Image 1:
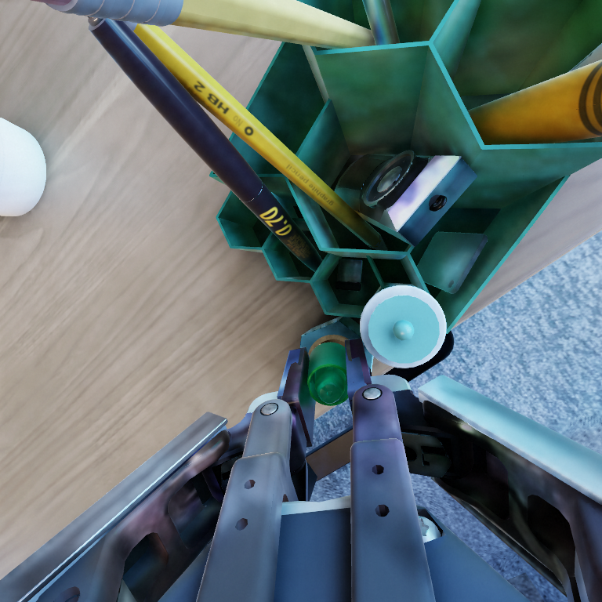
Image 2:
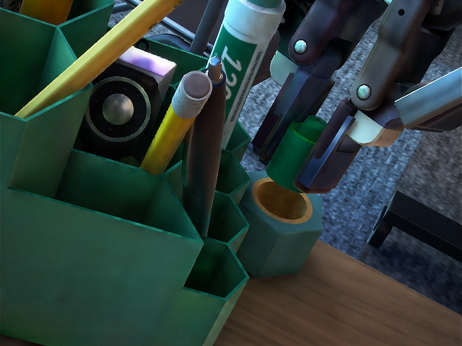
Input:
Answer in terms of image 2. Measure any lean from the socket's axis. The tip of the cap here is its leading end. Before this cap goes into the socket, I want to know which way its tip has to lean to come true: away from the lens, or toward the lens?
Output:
Away from the lens

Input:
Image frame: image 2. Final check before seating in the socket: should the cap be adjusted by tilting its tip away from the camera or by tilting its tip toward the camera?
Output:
It should be adjusted by tilting its tip 13.2° away from the camera.

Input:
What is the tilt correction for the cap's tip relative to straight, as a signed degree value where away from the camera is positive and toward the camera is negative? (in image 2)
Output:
+13.2°

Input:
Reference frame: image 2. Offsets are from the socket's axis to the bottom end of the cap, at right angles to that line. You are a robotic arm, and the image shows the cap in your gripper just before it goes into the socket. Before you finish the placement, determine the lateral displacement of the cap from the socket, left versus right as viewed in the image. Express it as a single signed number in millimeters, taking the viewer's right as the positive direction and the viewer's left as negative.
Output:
-1.7 mm

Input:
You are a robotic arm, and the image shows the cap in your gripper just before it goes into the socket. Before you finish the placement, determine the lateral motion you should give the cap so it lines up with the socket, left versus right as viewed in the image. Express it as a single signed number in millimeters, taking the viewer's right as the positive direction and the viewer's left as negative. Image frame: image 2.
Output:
+1.7 mm

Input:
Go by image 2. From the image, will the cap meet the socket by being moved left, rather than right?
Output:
No

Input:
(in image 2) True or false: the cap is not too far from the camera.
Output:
True

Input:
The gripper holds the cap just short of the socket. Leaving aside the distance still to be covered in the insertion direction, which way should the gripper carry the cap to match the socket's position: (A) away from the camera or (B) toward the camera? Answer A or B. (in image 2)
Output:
A
